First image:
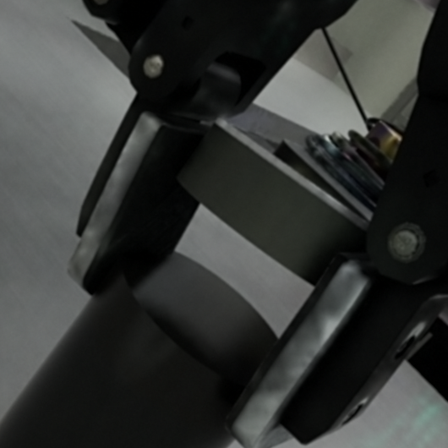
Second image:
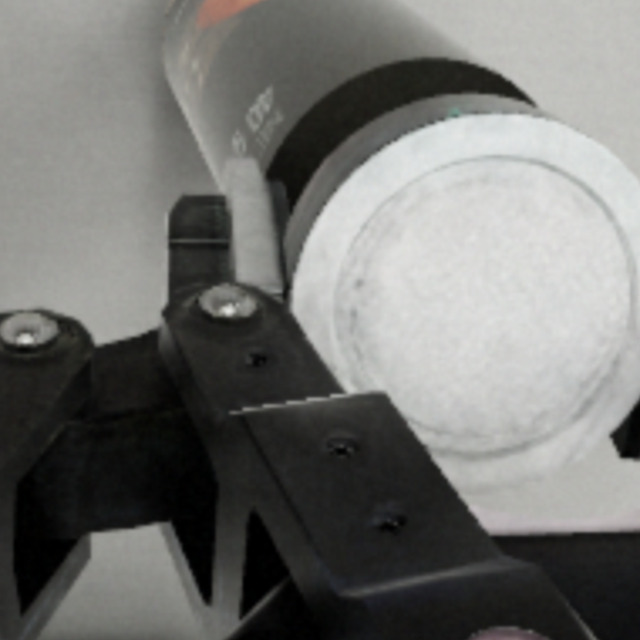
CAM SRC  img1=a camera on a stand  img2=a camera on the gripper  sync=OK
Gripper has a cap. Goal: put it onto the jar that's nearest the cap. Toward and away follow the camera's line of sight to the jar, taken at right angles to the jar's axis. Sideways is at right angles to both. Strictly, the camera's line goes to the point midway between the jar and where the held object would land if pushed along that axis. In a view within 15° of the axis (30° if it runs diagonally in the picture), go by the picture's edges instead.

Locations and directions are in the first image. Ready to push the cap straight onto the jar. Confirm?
Not yet. Tilt the cap's rear end 3.3° to the right and 9.9° nearer to the camera, pivoting on its leading end. Then push it straight on.
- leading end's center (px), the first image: [266, 240]
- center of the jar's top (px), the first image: [209, 312]
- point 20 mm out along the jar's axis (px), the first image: [275, 234]
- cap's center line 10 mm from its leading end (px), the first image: [300, 195]
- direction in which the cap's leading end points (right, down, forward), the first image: [-0.57, 0.79, 0.25]
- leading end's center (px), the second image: [460, 277]
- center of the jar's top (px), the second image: [416, 218]
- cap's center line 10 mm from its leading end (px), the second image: [482, 305]
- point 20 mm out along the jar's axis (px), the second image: [471, 287]
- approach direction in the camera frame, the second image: [-0.10, -0.31, 0.95]
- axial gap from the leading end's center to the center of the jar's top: 18 mm
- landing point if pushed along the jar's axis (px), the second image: [412, 216]
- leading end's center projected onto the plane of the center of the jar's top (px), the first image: [208, 310]
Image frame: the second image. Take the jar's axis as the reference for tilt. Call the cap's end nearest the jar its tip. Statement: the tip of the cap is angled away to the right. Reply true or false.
true
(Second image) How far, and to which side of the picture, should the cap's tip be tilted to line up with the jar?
6.7° to the left
